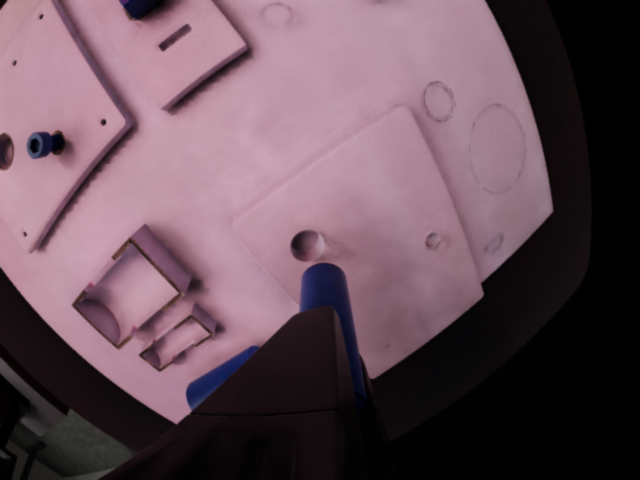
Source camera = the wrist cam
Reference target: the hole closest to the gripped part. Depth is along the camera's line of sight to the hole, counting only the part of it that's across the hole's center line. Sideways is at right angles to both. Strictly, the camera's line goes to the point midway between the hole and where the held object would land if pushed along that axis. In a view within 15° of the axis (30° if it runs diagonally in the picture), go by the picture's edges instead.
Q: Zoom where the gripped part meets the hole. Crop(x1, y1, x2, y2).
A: crop(240, 170, 380, 310)
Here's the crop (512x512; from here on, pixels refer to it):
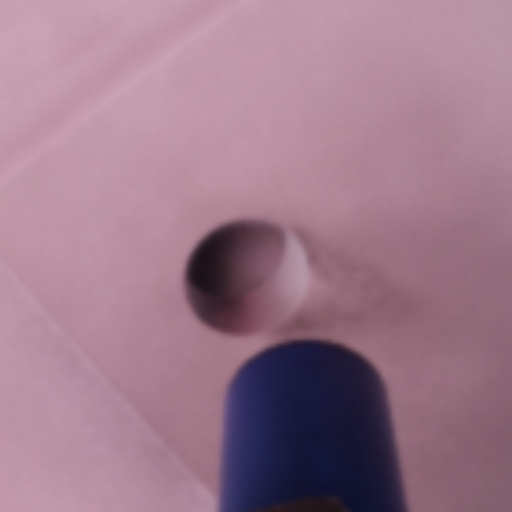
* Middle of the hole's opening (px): (247, 278)
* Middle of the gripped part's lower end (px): (306, 407)
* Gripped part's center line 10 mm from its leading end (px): (310, 473)
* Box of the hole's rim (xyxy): [185, 219, 307, 335]
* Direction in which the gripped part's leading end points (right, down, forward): [-0.02, -0.45, 0.90]
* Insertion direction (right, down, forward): [-0.22, -0.35, 0.91]
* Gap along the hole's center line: 44.4 mm
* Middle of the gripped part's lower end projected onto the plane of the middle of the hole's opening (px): (229, 246)
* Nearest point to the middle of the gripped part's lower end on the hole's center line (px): (328, 447)
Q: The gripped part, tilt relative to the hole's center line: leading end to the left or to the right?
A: Right
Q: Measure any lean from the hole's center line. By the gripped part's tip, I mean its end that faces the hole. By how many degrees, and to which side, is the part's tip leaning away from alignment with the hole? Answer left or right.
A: 13 degrees, right
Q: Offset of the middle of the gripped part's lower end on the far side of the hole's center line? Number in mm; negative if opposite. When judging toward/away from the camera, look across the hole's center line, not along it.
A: -5.3
